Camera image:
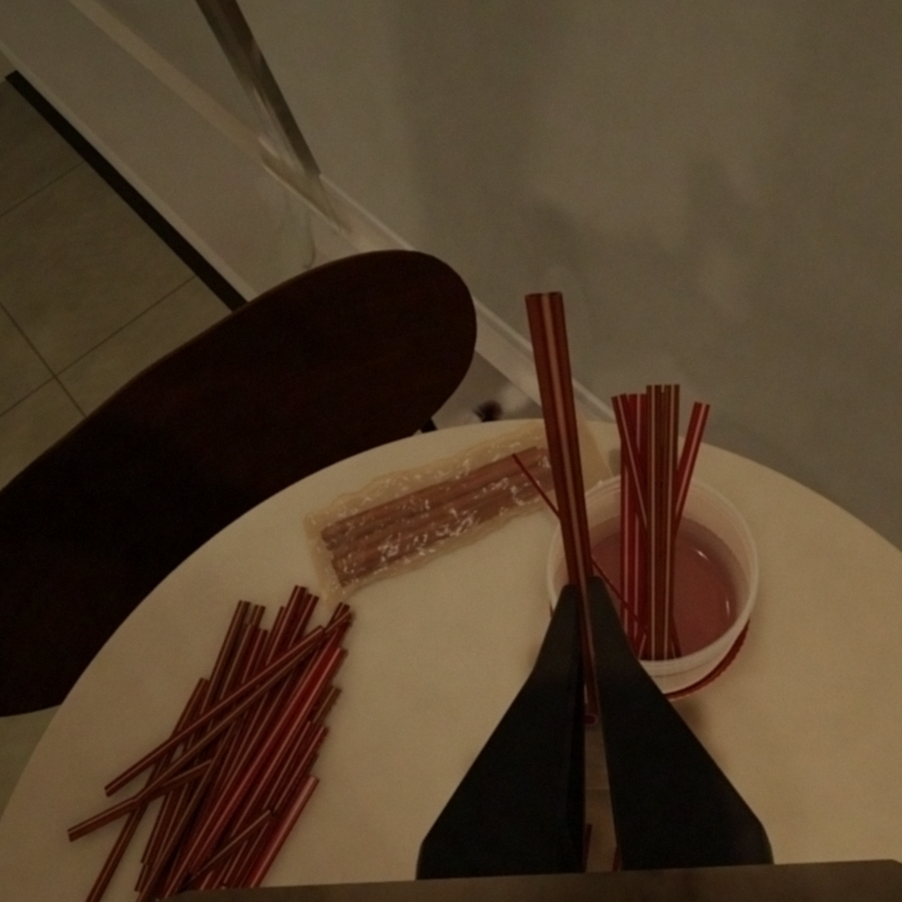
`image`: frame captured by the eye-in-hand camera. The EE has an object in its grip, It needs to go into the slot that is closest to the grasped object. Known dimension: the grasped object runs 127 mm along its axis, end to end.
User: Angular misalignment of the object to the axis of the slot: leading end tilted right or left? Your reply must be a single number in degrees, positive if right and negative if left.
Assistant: -2
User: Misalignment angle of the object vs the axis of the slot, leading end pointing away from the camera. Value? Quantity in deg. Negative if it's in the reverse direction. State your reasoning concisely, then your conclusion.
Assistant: If it were straight, the object would be seen about 27° from end-on
It's seen about 31° from end-on
Its back end leans 31 - 27 = 4° away from the camera, so its leading end points toward the camera
Answer: -4
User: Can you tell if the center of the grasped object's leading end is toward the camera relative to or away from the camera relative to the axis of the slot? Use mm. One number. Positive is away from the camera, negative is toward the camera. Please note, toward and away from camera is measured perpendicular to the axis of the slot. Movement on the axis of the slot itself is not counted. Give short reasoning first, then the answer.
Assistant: Leading end at (599, 711), slot at (583, 719)
Gap along the axis ≈ 21.9 mm
Pushed straight in, it lands at (604, 741)
Its miss has a component of 25.7 px toward the camera
Scale that way ≈ 2.74 px/mm
Offset = 25.7 / 2.74 = 9.4 mm
Answer: -9.4
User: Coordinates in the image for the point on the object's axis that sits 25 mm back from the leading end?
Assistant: (592, 664)
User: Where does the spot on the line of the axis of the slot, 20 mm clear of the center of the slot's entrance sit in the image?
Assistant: (577, 691)
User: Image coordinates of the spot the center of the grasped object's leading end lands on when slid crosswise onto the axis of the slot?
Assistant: (576, 688)
